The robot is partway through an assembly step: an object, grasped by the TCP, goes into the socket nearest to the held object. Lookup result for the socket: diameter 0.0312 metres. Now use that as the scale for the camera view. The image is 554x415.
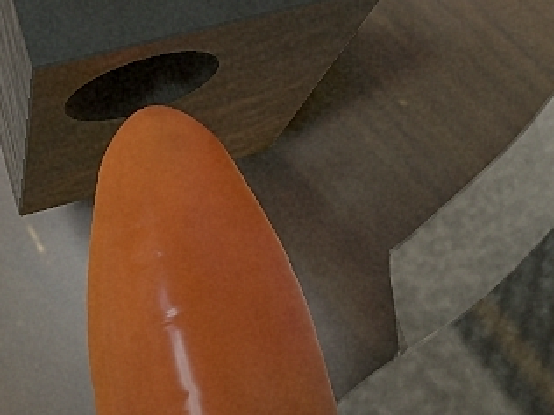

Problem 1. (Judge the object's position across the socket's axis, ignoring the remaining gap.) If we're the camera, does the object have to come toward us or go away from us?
away from us
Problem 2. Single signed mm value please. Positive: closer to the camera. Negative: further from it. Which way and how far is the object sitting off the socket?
4.8
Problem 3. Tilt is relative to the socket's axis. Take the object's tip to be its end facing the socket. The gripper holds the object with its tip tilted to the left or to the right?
The tip is tilted to the right.
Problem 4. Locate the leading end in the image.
[149, 107]
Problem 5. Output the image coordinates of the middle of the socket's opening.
[142, 87]
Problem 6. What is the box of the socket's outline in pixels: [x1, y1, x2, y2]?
[63, 50, 218, 121]
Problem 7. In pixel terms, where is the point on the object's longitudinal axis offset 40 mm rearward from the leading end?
[198, 331]
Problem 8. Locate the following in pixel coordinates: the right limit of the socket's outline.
[220, 62]
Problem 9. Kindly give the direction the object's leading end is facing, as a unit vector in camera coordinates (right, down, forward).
[-0.20, -0.90, 0.39]
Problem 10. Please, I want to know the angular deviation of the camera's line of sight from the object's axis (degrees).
73 degrees
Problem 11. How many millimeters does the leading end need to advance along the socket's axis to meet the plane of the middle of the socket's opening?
5.7 mm
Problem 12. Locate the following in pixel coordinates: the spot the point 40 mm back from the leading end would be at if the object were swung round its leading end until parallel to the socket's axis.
[220, 325]
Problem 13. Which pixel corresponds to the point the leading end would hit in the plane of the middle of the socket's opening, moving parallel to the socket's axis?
[140, 79]
